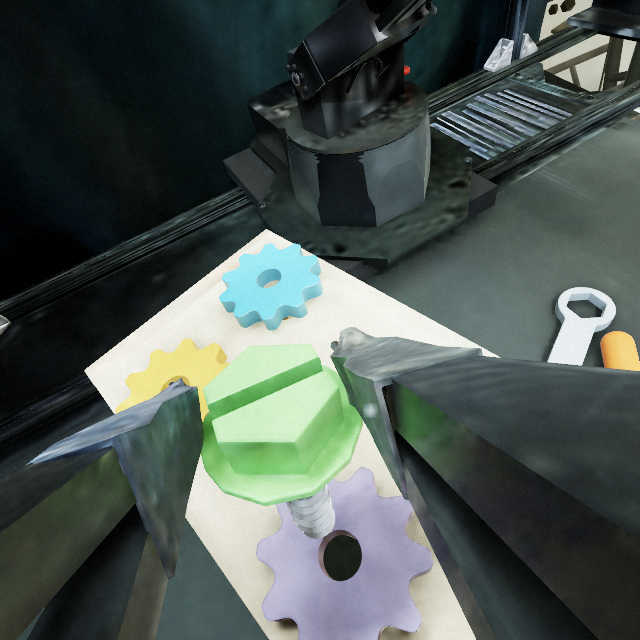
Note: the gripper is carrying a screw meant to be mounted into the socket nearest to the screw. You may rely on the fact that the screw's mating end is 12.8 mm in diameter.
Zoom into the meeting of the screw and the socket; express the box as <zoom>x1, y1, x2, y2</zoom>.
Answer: <zoom>230, 410, 430, 610</zoom>
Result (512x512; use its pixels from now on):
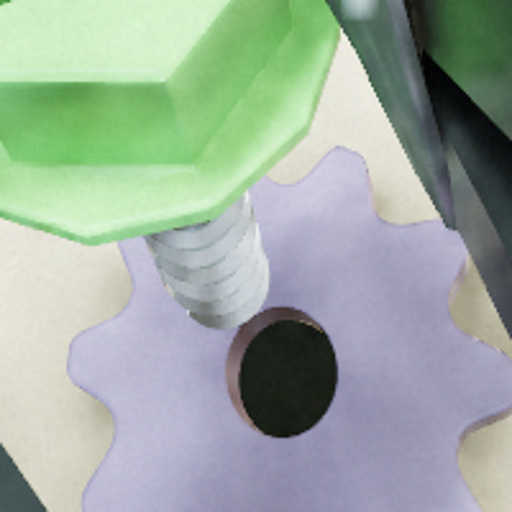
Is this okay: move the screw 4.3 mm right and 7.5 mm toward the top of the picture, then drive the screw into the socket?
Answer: No. That move goes the wrong way. Swing the screw's tail end 3° left and 12° toward the bottom of the picture, pivoting on its leading end. Shift the screw 4.3 mm right and 7.5 mm toward the bottom of the picture. Then guide it straight in.
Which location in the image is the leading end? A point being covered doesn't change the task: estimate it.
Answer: [223, 279]
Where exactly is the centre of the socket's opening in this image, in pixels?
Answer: [280, 369]
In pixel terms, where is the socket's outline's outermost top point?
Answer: [279, 306]
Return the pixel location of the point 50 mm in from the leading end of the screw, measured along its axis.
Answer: [131, 16]
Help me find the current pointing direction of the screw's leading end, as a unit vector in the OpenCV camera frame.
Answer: [0.14, 0.75, 0.64]
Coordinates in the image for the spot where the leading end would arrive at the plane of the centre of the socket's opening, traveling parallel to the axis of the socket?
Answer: [244, 301]
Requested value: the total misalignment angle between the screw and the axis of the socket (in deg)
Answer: 12°
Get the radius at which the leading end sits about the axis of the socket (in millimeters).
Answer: 8.6 mm
